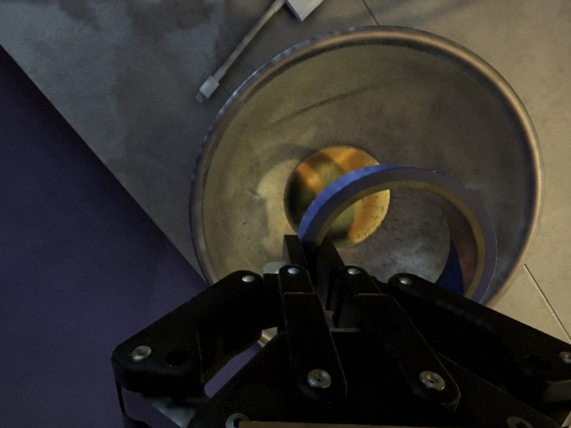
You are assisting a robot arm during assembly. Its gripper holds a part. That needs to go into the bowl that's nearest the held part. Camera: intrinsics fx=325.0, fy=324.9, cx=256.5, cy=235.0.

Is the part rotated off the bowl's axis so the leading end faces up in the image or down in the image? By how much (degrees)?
0°
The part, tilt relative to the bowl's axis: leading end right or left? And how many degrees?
0°
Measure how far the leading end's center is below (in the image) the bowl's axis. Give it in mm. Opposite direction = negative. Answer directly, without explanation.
14
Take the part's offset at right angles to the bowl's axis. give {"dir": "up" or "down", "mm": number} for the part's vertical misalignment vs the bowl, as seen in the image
{"dir": "down", "mm": 14}
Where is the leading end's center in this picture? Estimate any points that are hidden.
(379, 250)
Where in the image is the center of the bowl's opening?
(359, 222)
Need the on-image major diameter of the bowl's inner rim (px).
346
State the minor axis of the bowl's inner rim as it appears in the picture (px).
316
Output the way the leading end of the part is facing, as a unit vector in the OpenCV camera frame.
[0.05, -0.28, 0.96]
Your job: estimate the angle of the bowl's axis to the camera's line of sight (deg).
20
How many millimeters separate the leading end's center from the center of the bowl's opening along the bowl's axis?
9 mm
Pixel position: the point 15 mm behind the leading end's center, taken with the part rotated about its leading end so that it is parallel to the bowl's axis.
(388, 259)
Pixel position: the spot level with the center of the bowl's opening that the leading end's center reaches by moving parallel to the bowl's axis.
(375, 245)
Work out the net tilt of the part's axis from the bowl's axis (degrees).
0
